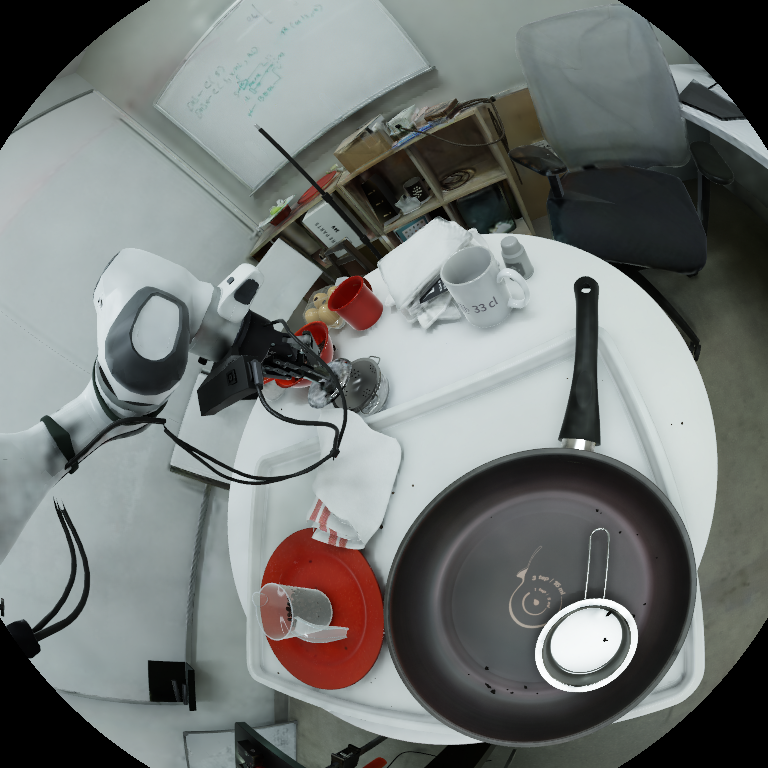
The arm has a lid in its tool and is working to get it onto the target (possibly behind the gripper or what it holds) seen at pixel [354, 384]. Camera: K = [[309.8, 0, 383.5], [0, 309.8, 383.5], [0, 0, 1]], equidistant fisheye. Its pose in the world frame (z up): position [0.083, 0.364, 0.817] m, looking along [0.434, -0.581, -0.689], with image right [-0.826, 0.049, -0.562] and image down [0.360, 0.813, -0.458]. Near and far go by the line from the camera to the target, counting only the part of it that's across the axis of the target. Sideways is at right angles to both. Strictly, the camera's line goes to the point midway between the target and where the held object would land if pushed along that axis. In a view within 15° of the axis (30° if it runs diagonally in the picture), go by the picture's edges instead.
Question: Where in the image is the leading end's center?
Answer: (329, 382)

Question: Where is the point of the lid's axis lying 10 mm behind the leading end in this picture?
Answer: (324, 379)

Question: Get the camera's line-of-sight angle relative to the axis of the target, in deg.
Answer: 51°

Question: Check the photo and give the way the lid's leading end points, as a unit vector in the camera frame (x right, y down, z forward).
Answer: [0.59, 0.54, 0.61]

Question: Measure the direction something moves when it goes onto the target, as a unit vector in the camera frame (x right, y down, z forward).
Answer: [0.56, 0.46, 0.69]

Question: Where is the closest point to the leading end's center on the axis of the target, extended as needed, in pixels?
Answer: (343, 376)

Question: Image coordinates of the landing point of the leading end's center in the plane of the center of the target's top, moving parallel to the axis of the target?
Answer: (339, 390)

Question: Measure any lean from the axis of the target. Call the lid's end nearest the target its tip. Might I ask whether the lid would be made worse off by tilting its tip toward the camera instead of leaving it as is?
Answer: Yes

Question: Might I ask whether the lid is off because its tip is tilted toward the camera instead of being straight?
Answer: Yes

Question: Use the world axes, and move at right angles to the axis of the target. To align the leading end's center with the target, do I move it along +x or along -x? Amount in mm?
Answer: -x, 30.9 mm

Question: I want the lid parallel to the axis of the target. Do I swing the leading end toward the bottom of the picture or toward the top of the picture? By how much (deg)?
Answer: up, 3°

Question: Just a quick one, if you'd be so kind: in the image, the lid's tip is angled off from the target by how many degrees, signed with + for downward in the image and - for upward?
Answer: +3°

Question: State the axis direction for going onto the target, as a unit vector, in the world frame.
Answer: [0.00, 0.00, -1.00]

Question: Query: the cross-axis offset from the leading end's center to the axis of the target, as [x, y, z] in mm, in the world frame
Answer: [-30.9, 1.2, 0.0]

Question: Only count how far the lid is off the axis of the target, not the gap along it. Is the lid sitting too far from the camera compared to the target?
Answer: Yes

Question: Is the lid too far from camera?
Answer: Yes

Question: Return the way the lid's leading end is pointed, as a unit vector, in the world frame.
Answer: [-0.03, 0.11, -0.99]
